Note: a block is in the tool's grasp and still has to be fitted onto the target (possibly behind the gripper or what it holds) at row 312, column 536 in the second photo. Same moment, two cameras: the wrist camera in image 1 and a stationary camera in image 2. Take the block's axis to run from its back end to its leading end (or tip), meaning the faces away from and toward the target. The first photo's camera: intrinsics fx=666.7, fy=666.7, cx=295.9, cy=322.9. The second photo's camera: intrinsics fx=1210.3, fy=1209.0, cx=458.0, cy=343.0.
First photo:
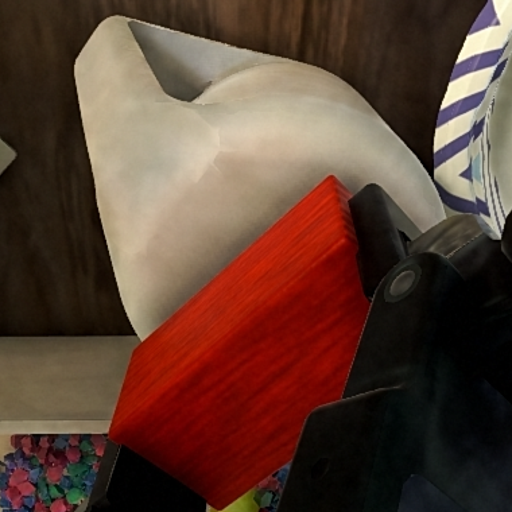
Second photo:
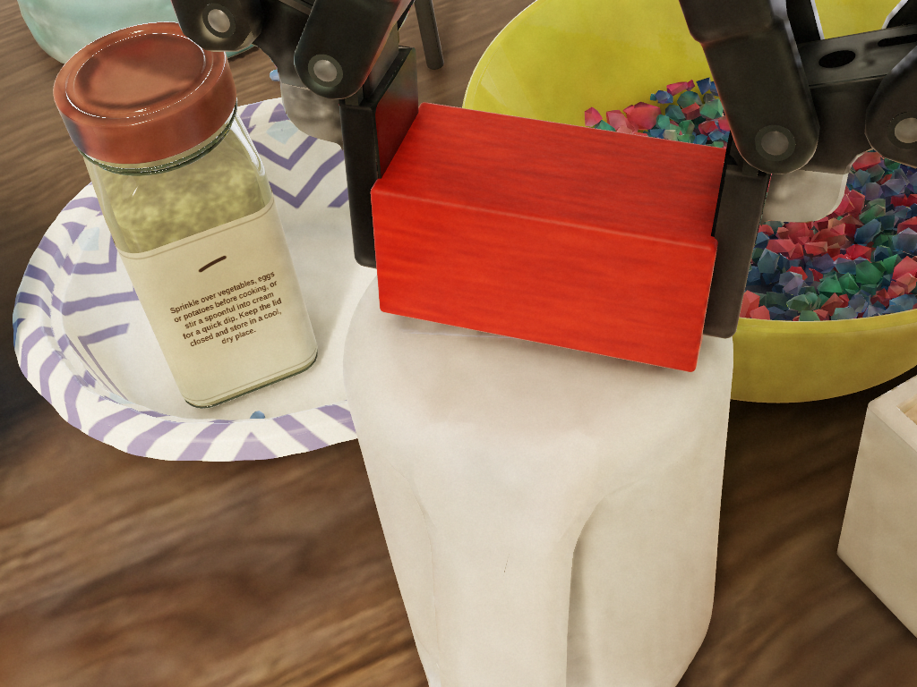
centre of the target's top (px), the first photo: (278, 289)
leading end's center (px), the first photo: (273, 310)
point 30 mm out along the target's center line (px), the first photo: (278, 352)
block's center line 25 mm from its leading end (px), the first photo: (273, 379)
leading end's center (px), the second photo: (550, 292)
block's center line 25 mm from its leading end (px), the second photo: (555, 187)
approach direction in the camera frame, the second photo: [0.11, 0.67, 0.73]
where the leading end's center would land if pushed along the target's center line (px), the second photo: (551, 309)
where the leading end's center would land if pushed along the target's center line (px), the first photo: (273, 301)
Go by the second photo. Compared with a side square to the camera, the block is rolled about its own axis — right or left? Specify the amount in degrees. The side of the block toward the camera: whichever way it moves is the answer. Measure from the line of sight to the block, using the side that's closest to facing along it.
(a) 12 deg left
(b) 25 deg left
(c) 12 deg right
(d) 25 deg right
a
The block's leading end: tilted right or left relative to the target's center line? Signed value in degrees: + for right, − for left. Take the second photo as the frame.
-6
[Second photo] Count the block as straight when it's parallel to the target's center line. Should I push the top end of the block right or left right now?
Left
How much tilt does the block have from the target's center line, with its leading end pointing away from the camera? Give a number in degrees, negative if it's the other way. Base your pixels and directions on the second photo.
-4
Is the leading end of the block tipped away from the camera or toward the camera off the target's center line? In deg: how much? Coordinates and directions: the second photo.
toward, 4 deg
